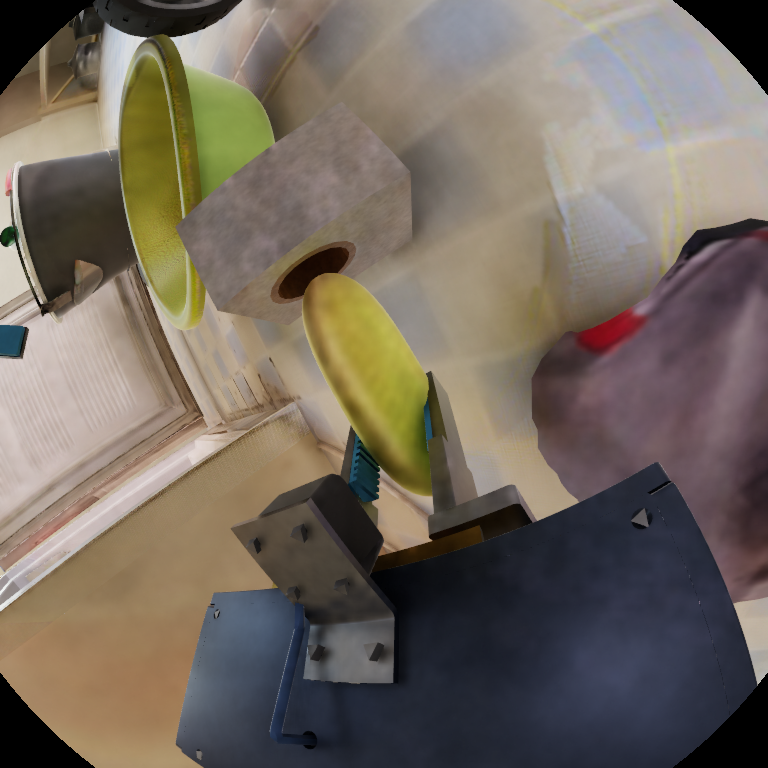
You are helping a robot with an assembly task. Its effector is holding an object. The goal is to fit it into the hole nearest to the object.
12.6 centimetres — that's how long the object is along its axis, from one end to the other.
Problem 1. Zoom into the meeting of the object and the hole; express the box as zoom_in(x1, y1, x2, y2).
zoom_in(190, 150, 550, 510)
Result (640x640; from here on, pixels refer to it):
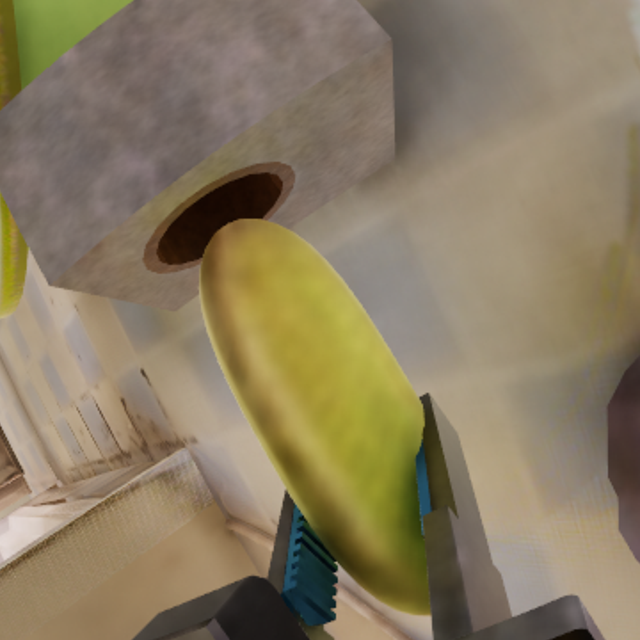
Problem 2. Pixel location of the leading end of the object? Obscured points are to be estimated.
(230, 228)
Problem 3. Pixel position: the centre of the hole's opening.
(220, 220)
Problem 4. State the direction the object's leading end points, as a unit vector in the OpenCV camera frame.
[-0.49, -0.87, 0.06]
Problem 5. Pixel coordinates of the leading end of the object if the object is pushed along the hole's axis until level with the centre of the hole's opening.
(224, 219)
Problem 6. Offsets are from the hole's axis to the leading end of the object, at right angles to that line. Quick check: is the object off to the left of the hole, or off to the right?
It's off to the right.
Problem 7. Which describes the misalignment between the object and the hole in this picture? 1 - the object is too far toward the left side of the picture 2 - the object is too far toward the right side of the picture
2
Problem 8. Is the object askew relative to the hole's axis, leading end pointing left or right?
Right
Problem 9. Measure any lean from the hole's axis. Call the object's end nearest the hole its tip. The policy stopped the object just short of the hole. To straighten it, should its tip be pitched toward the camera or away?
Its tip should be pitched toward the camera.
